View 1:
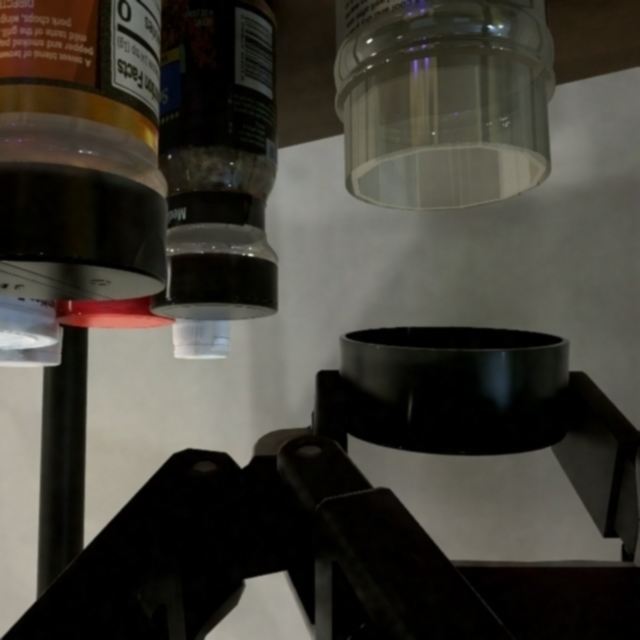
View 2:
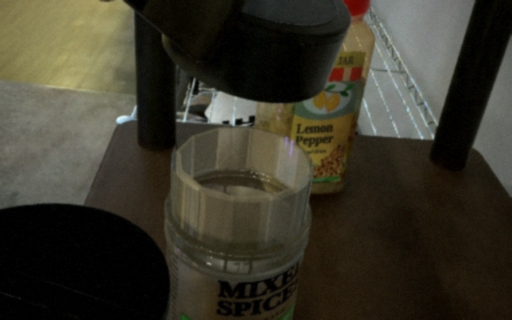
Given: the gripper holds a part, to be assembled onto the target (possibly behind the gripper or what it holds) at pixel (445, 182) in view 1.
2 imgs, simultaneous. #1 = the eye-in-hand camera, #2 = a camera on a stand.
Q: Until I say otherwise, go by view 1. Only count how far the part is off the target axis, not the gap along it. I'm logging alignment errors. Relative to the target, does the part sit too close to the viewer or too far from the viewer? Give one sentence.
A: It sits too close to the viewer.
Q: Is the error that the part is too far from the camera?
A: No
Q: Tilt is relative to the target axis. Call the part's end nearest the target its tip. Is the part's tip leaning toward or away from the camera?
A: It's leaning toward the camera.
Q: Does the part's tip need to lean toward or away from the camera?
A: It needs to lean away from the camera.
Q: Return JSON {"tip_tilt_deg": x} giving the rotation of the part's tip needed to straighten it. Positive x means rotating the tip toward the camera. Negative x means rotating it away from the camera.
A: {"tip_tilt_deg": -11.7}
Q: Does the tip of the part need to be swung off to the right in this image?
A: No.
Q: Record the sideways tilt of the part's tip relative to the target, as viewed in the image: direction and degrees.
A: Right, 3.1°
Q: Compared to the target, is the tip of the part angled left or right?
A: Right.
